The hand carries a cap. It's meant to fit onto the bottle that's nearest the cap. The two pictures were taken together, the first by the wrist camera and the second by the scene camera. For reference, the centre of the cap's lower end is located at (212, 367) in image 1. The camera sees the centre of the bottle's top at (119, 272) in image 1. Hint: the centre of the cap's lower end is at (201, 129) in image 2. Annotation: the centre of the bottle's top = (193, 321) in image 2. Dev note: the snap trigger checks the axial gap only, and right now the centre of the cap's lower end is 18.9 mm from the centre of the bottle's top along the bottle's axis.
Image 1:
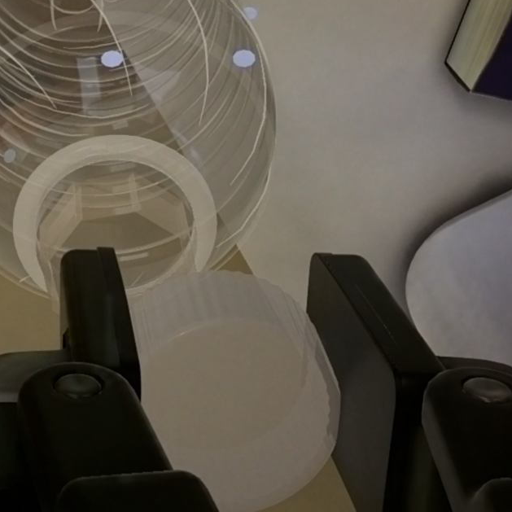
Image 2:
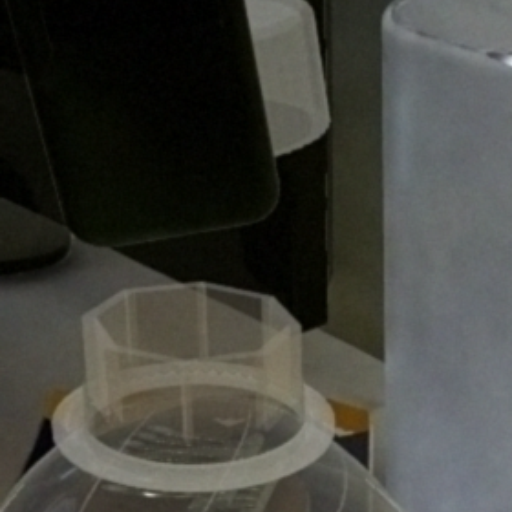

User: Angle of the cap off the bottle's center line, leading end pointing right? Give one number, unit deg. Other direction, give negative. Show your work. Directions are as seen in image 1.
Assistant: Leading end at (212, 367)
10 mm back along its center line: (224, 407)
If it were straight, that would be at (222, 415)
The difference has a component of 2.8 px right
At about 7.93 px/mm, that's 2.8 / 7.93 = 0.4 mm
Its rear end leans asin(0.4 / 10) = 2° that way, so its leading end points left
Answer: -2
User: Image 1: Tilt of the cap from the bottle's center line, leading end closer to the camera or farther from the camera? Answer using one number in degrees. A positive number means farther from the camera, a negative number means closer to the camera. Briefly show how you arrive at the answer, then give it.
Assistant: Leading end at (212, 367)
10 mm back along its center line: (224, 407)
If it were straight, that would be at (222, 415)
The difference has a component of 8.0 px closer to the camera
At about 6.26 px/mm, that's 8.0 / 6.26 = 1.3 mm
Its rear end leans asin(1.3 / 10) = 7° that way, so its leading end points farther from the camera
Answer: 7
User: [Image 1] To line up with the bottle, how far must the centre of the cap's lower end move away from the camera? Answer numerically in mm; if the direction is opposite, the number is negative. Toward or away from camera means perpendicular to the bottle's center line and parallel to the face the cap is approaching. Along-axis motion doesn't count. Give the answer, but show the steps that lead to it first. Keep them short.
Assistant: Image 1: leading end at (212, 367), bottle at (119, 272)
Image 2: leading end at (201, 129), bottle at (193, 321)
Let g be the gap along the axis, d the offset away from image 1's camera, and s the offset to the right in image 1
s ≈ 11.0 mm
In image 1 it looks 13.8 mm out along the axis: 0.54 g + 0.84 d - 0.05 s = 13.8
In image 2 it looks 22.0 mm out along the axis: 0.92 g + 0.1 d + 0.39 s = 22.0
Solving: g = 18.7 mm, d = 5.1 mm
Answer: -5.1
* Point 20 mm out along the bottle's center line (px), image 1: (127, 354)
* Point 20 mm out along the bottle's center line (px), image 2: (186, 151)
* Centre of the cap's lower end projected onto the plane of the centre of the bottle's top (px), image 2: (207, 282)
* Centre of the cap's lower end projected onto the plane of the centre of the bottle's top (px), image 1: (197, 289)
